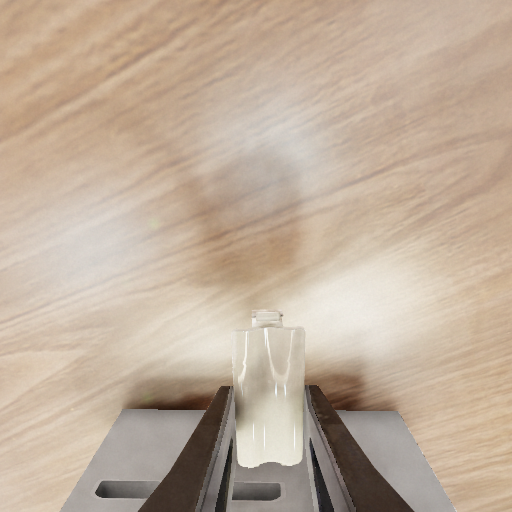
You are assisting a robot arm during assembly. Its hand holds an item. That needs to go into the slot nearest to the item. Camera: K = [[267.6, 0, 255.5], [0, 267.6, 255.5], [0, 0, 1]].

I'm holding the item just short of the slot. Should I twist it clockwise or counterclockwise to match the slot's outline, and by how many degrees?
Clockwise, 4 degrees.
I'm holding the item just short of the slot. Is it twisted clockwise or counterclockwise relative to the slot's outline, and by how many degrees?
Counterclockwise, 4 degrees.
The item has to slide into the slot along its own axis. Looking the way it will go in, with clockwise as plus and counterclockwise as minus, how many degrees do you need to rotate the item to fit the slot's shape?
+4°
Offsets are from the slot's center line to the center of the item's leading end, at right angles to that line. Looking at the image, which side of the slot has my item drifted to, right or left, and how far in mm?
Right, 8.4 mm
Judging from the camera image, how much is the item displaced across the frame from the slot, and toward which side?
8.4 mm toward the right
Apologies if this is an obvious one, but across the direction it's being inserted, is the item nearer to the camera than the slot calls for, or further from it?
nearer
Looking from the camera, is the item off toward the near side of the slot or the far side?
Near side
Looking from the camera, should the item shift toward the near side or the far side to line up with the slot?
Far side
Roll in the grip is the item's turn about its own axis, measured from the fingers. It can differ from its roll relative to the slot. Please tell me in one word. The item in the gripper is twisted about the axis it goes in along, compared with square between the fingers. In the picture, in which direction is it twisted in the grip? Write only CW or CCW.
CCW
